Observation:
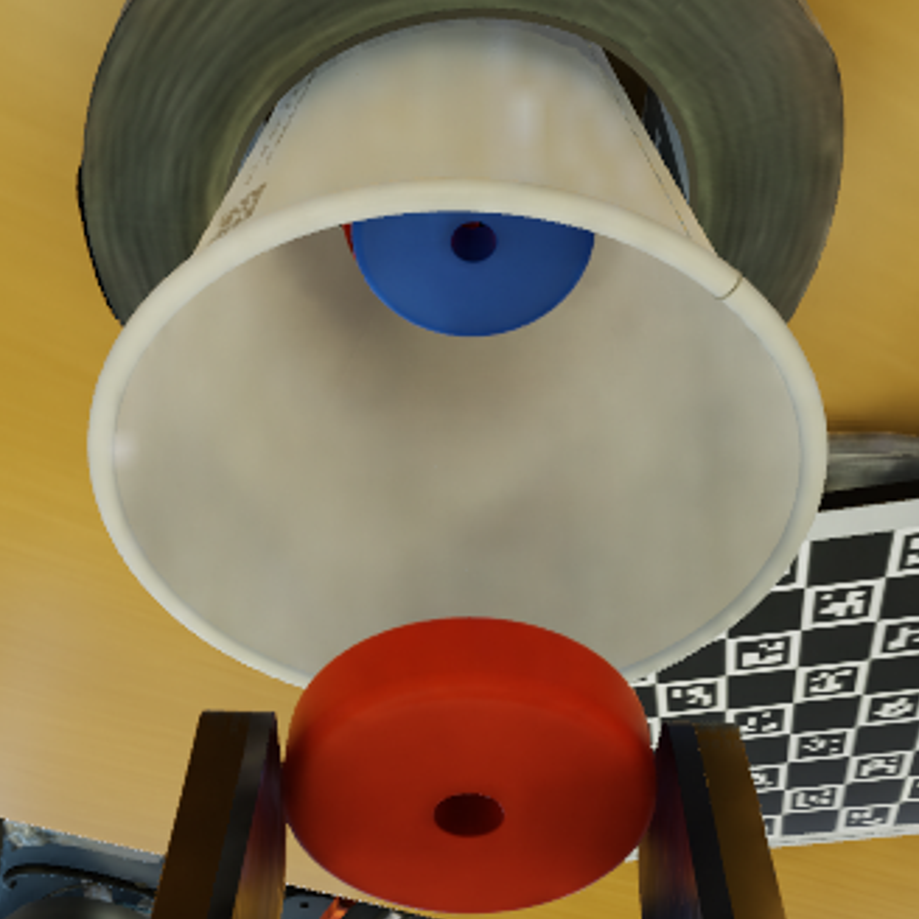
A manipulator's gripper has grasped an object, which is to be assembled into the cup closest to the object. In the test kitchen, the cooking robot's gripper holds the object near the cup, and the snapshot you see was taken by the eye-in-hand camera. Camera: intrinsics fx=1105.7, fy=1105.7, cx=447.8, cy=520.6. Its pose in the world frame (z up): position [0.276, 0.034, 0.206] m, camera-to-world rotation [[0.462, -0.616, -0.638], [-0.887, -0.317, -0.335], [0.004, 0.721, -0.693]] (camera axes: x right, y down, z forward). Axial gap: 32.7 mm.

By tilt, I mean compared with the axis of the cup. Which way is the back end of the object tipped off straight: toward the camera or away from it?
The back end is tipped toward the camera.
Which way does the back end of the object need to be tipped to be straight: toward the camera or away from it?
The back end needs to be tipped away from the camera.
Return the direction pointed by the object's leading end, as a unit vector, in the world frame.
[-0.11, -0.07, -0.99]
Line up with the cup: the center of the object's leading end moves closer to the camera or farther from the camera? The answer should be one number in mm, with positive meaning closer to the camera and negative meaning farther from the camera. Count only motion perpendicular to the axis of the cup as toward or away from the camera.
1
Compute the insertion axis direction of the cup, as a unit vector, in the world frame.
[0.00, 0.00, -1.00]
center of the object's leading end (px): (468, 737)
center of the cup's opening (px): (460, 510)
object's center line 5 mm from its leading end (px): (468, 775)
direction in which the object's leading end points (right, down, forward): [0.01, -0.63, 0.78]
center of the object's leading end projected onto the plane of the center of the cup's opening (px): (463, 513)
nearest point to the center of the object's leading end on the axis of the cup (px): (463, 734)
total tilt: 7.4°
